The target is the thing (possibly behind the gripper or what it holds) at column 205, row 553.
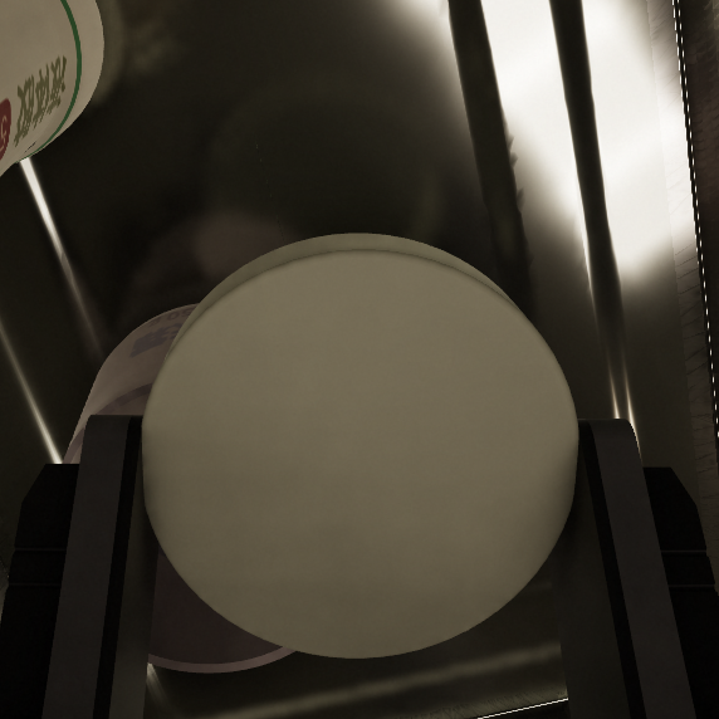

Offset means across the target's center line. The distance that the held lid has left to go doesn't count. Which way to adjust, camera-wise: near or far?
Far.
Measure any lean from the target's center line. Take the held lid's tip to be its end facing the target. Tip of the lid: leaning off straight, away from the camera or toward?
Away
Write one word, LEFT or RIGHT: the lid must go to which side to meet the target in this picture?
LEFT
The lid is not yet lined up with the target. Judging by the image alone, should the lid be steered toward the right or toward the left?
Toward the left
